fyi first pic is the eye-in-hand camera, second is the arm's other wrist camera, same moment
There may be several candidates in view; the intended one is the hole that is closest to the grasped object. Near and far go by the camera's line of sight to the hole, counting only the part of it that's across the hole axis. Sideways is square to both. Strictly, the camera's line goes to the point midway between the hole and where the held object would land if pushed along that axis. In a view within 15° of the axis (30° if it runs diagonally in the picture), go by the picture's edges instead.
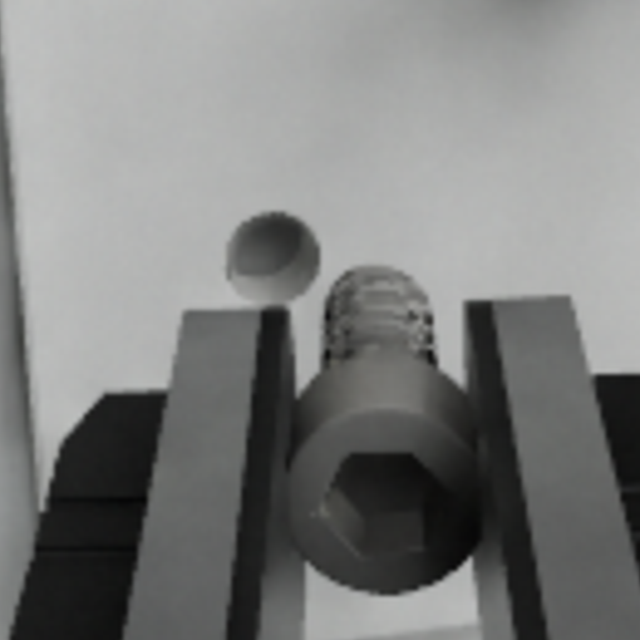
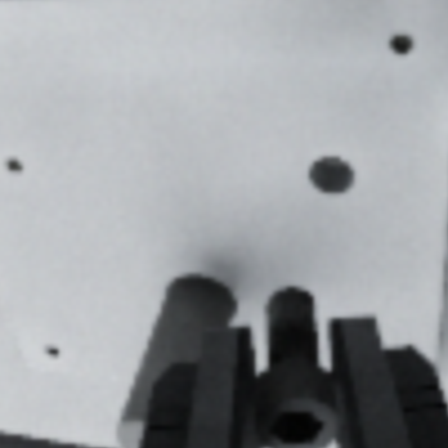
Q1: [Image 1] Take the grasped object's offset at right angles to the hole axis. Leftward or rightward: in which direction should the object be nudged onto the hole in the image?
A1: Leftward
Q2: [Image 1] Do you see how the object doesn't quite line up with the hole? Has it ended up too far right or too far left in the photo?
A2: It's ended up too far right.
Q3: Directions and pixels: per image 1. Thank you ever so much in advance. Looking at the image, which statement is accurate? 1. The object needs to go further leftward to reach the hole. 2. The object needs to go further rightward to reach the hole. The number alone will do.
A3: 1
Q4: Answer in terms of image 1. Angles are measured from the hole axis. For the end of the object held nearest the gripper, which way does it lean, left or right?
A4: left
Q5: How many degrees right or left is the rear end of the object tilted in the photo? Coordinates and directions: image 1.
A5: 12° left.
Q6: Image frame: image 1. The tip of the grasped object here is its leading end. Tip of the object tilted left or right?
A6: Right
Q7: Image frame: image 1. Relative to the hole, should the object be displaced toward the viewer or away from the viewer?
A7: Away from the viewer
